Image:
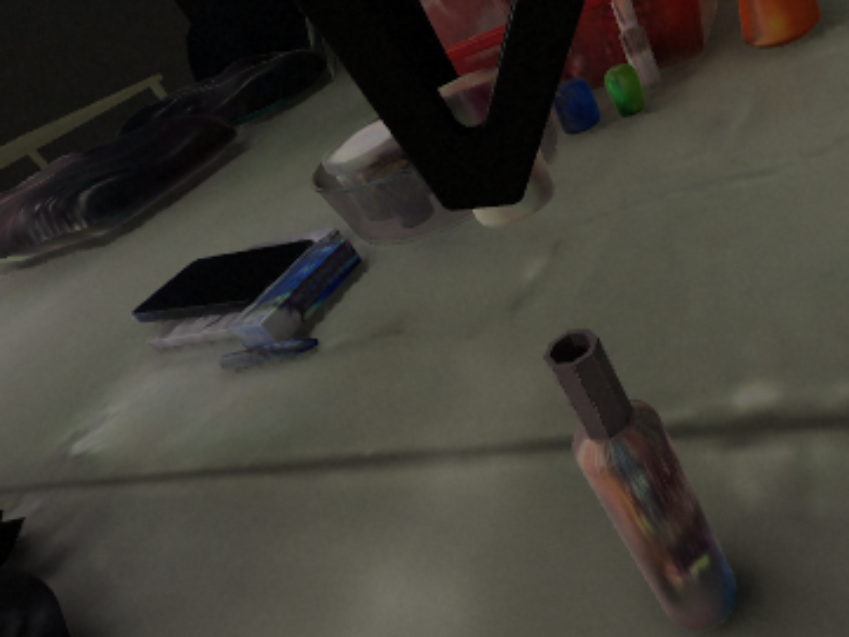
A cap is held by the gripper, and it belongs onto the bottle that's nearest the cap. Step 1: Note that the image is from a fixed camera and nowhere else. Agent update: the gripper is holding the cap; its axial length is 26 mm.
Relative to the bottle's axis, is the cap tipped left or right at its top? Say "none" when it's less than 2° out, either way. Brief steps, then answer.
Bottom at (517, 206)
20 mm back along its center line: (476, 114)
If it were straight, that would be at (472, 116)
The difference has a component of 4.8 px right
At about 5.4 px/mm, that's 4.8 / 5.4 = 0.9 mm
Its top leans asin(0.9 / 20) = 3° that way, so its bottom points left
Final answer: right

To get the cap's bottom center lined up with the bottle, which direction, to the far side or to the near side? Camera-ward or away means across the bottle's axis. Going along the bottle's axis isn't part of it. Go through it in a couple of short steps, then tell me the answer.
Bottom at (517, 206), bottle at (570, 347)
Gap along the axis ≈ 31.6 mm
Pushed straight on, it lands at (577, 323)
Its miss has a component of 18.2 px to the far side
Scale that way ≈ 2.62 px/mm
Offset = 18.2 / 2.62 = 6.9 mm
Final answer: near side
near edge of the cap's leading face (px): (525, 220)
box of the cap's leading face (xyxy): [479, 185, 556, 229]
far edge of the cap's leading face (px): (510, 194)
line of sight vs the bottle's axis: 54°
